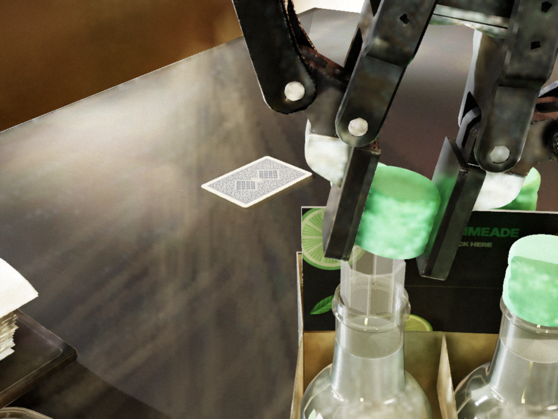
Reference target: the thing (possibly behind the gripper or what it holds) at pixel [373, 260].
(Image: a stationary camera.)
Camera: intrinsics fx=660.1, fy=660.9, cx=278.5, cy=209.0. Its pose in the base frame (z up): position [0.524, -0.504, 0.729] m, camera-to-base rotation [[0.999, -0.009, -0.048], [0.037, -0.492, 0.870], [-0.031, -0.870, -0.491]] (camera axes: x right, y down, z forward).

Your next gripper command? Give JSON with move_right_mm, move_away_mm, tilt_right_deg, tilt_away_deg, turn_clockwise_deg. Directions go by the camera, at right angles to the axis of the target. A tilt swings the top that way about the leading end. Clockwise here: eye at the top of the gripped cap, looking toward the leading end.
{"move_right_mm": -3.5, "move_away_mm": 1.3, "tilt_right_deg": -12, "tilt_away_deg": -2, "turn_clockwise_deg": 0}
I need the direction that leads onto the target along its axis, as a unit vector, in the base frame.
[0.00, 0.00, -1.00]
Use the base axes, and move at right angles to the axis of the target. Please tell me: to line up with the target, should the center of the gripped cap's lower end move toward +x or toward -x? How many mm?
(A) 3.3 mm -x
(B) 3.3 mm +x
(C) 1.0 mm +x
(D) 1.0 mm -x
A
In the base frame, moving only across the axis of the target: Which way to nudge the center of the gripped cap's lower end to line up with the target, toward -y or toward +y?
+y
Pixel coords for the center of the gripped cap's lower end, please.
[385, 236]
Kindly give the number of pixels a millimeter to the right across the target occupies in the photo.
3.2
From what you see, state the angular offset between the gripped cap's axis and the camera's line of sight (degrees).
61
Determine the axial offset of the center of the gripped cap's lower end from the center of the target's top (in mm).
9.8
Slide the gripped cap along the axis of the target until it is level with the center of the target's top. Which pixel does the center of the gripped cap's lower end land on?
[384, 262]
